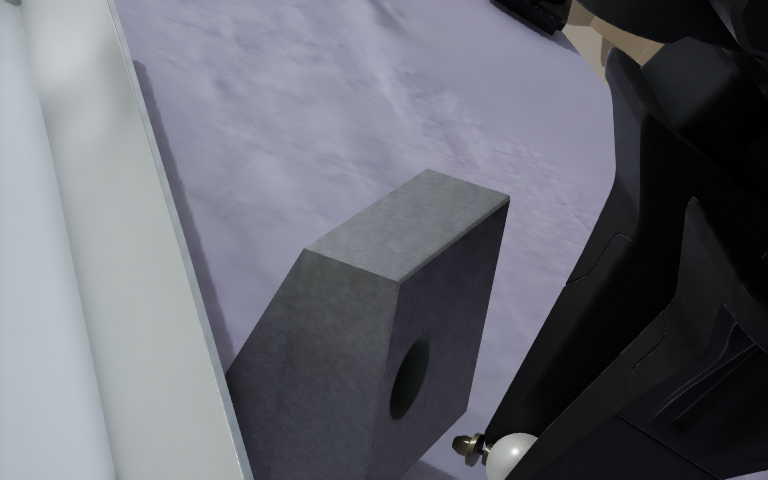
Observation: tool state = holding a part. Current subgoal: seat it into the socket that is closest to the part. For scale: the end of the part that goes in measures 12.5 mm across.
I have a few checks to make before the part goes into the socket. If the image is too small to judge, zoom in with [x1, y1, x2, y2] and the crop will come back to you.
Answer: [330, 210, 600, 480]
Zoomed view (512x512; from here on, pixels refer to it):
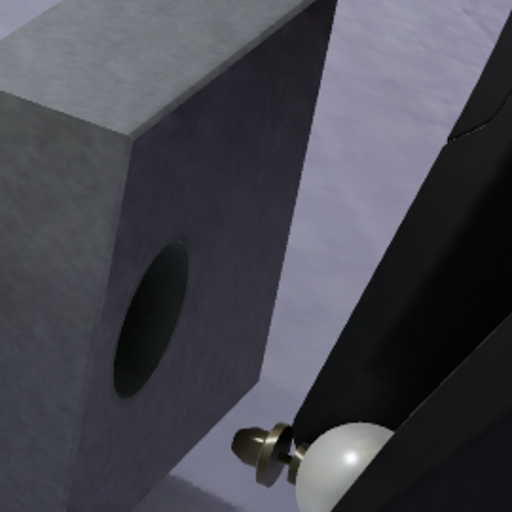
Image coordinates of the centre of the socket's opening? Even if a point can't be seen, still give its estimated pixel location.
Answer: (151, 319)
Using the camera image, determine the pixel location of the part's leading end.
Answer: (234, 439)
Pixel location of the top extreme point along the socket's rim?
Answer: (181, 241)
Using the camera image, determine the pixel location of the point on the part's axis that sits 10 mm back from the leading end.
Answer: (324, 473)
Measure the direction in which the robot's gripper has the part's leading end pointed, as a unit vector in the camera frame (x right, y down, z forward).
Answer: [-0.89, -0.30, 0.35]
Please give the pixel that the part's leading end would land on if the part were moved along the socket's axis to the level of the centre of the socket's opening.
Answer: (136, 401)
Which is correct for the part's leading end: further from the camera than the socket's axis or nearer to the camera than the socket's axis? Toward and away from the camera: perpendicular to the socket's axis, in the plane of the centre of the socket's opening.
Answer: further
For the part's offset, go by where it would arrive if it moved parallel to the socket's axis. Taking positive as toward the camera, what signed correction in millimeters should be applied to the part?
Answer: +5.0 mm
